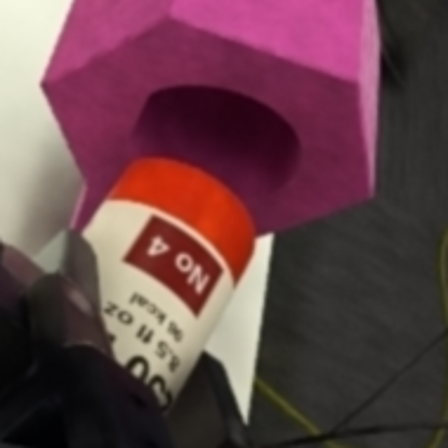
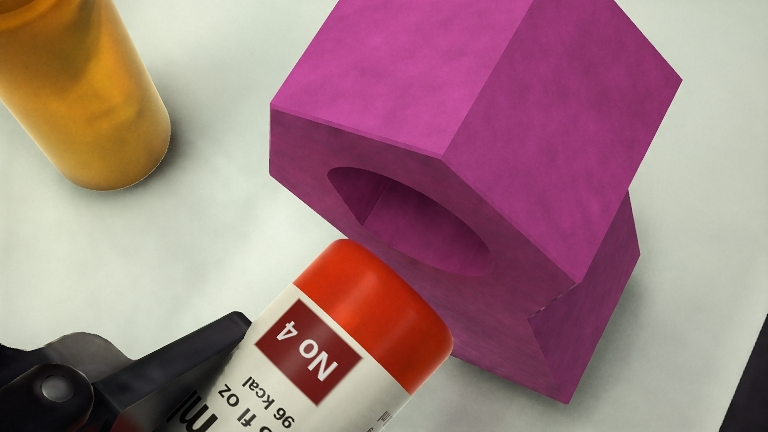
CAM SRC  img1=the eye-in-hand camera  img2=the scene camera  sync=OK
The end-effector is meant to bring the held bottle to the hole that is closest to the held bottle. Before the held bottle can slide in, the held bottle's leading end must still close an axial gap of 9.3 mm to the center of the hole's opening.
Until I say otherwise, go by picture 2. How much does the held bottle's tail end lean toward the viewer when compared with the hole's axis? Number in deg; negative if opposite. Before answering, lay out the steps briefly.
If it were straight, the held bottle would be seen about 75° from end-on
It's seen about 84° from end-on
Its tail end leans 84 - 75 = 9° away from the viewer, so its leading end points toward the viewer
=> -9
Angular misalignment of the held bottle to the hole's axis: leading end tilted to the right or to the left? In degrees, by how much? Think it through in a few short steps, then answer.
Leading end at (401, 286)
30 mm back along its center line: (297, 397)
If it were straight, that would be at (326, 418)
The difference has a component of 35.2 px to the left
At about 5.16 px/mm, that's 35.2 / 5.16 = 6.8 mm
Its tail end leans asin(6.8 / 30) = 13° that way, so its leading end points to the right
=> 13 deg right
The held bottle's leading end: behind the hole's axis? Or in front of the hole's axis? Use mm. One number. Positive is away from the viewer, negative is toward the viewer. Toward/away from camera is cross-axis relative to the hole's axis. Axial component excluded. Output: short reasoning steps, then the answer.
Picture 2: leading end at (401, 286), hole at (407, 223)
Picture 1: leading end at (187, 208), hole at (210, 147)
Let g be the gap along the axis, d the offset away from picture 2's camera, and s the offset to the right in picture 2
s ≈ 5.1 mm
In picture 2 it looks 11.6 mm out along the axis: 0.95 g + 0.32 d = 11.6
In picture 1 it looks -2.0 mm across the axis (right is positive): -0.67 d + 0.75 s = -2.0
Solving: g = 9.3 mm, d = 8.7 mm
=> 8.7
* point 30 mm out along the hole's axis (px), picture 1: (184, 271)
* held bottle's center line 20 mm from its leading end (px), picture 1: (144, 279)
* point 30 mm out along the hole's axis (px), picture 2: (330, 355)
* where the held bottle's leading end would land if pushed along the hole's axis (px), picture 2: (423, 248)
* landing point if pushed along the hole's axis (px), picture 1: (195, 172)
